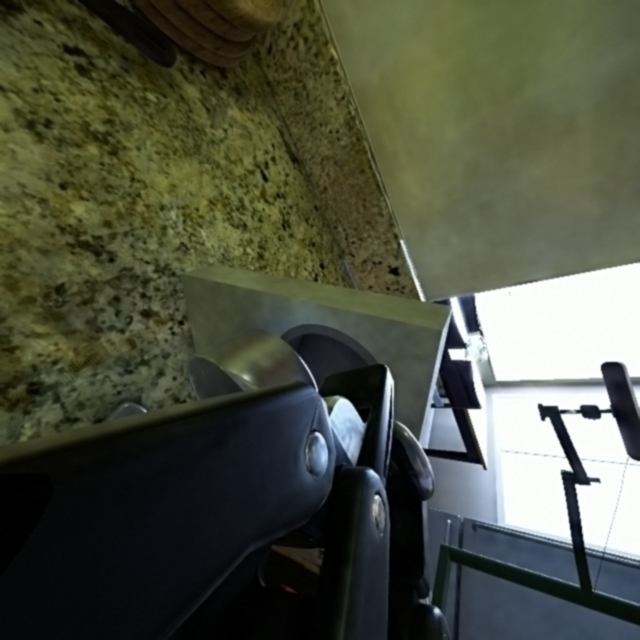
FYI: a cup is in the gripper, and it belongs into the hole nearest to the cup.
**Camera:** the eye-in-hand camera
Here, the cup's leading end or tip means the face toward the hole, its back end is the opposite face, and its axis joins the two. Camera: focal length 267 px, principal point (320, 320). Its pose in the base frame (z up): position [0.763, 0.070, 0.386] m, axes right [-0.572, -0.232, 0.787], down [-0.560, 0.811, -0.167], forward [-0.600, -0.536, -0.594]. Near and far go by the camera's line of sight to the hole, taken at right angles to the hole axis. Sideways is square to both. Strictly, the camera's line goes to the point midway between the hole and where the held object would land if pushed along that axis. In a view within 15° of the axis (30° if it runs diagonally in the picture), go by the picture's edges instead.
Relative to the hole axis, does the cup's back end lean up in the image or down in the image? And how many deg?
0.9 degrees down
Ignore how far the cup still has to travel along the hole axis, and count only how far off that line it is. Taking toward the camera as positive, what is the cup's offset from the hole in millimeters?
-12.9 mm
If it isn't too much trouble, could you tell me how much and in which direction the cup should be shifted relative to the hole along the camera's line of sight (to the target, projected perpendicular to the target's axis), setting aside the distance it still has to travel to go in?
12.9 mm toward the camera
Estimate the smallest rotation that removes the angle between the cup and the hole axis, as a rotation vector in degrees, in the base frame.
[7, -5, -6]
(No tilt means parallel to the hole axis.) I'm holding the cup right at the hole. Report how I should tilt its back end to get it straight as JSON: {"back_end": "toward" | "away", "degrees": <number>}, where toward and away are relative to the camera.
{"back_end": "toward", "degrees": 10.1}
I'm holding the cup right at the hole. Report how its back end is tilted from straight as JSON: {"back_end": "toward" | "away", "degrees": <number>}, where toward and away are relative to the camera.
{"back_end": "away", "degrees": 10.1}
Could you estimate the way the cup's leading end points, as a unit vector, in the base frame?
[-0.49, -0.86, 0.15]
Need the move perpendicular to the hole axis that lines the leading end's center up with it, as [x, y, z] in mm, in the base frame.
[-13.1, 9.2, 23.3]
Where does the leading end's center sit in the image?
(277, 374)
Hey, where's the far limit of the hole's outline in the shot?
(296, 412)
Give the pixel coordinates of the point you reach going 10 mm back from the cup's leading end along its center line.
(265, 385)
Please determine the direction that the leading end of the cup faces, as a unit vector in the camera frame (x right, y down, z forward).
[0.59, -0.45, 0.67]
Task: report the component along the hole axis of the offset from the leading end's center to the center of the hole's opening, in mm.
9.4
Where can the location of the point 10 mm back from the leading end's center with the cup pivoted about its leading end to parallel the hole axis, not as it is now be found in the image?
(266, 383)
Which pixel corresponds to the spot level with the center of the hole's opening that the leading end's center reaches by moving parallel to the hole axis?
(287, 367)
